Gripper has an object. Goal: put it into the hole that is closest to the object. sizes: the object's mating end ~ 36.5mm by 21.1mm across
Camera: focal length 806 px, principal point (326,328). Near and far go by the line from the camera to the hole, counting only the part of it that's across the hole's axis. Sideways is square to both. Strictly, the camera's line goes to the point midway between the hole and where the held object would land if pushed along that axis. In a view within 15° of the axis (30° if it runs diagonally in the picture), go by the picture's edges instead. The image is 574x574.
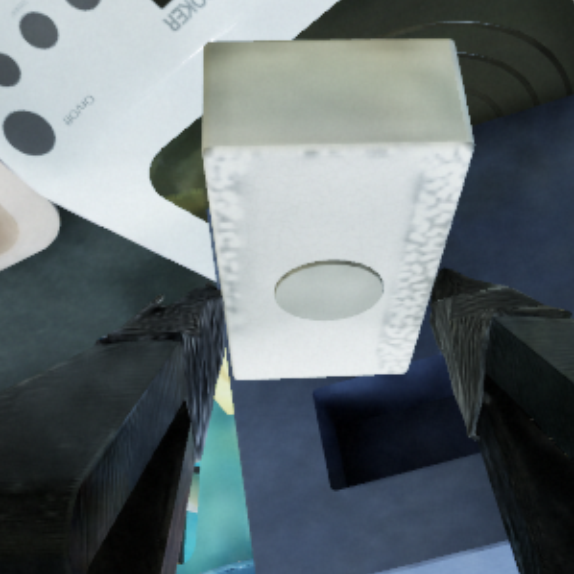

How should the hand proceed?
Tilt the object's tail end 15° left and 6° away from the camera, pivoting on its leading end. Turn it 7° counterclockwise, as seen from its tail end. Move the object 10 mm right and 15 mm toward the camera. Then guide it straight in.

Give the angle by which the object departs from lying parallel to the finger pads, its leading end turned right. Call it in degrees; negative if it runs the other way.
-1

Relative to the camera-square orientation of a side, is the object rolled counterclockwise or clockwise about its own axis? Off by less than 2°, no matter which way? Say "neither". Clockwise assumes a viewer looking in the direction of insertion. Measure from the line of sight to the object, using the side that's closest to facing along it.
counterclockwise

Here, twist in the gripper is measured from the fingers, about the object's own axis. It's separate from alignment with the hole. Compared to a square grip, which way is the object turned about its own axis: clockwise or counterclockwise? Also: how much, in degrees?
1° counterclockwise

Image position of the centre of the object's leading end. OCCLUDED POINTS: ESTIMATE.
(318,334)

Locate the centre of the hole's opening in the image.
(407,415)

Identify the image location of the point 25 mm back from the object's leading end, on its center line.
(322,271)

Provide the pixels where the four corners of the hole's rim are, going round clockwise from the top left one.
(311,390), (479,343), (512,444), (331,492)

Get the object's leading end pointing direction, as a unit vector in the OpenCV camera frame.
[-0.04, 0.48, 0.88]

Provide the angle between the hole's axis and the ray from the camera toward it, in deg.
24

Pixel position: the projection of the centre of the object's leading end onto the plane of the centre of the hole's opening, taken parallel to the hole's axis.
(343,381)

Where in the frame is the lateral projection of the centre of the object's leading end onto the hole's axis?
(388,370)

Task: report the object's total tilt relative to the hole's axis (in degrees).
16
